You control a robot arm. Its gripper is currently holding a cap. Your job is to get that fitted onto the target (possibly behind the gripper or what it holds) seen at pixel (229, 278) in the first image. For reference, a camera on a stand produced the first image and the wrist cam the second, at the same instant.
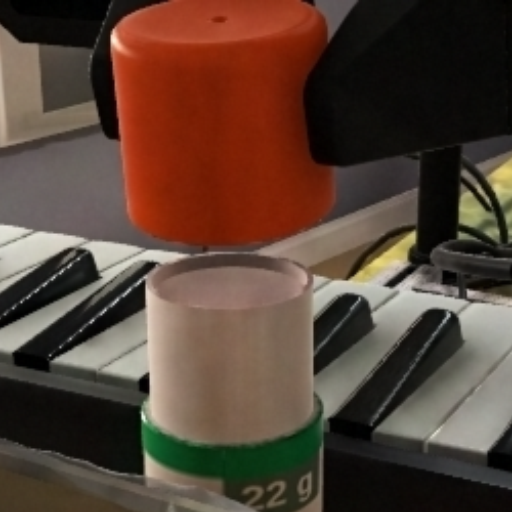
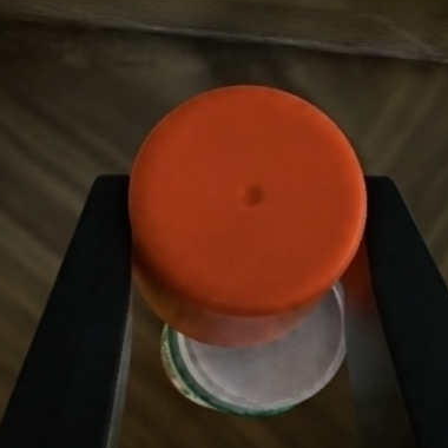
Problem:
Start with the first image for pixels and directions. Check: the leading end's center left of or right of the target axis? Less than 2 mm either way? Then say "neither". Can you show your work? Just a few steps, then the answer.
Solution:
Leading end at (231, 204), target at (229, 278)
Gap along the axis ≈ 13.7 mm
Pushed straight on, it lands at (233, 306)
Its miss has a component of 3.7 px right
Scale that way ≈ 7.55 px/mm
Offset = 3.7 / 7.55 = 0.5 mm
Final answer: neither
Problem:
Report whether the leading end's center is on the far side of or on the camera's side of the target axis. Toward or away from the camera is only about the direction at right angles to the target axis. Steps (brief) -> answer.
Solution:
Leading end at (231, 204), target at (229, 278)
Gap along the axis ≈ 13.7 mm
Pushed straight on, it lands at (233, 306)
Its miss has a component of 27.9 px towards the camera
Scale that way ≈ 2.65 px/mm
Offset = 27.9 / 2.65 = 10.5 mm
Final answer: camera's side
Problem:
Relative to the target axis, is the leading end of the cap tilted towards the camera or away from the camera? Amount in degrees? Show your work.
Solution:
If it were straight, the cap would be seen about 73° from end-on
It's seen about 68° from end-on
Its tail end leans 73 - 68 = 5° towards the camera, so its leading end points away from the camera
Final answer: away, 5°
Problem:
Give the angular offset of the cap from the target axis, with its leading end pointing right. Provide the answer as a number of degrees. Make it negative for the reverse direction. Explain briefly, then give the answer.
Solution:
Leading end at (231, 204)
20 mm back along its center line: (220, 46)
If it were straight, that would be at (228, 42)
The difference has a component of 8.7 px left
At about 8.46 px/mm, that's 8.7 / 8.46 = 1.0 mm
Its tail end leans asin(1.0 / 20) = 3° that way, so its leading end points right
Final answer: 3
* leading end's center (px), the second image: (233, 244)
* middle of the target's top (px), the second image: (266, 323)
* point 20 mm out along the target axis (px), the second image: (284, 313)
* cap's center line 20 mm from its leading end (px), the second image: (247, 202)
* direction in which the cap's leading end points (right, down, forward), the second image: [-0.07, 0.26, 0.96]
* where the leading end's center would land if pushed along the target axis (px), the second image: (225, 256)
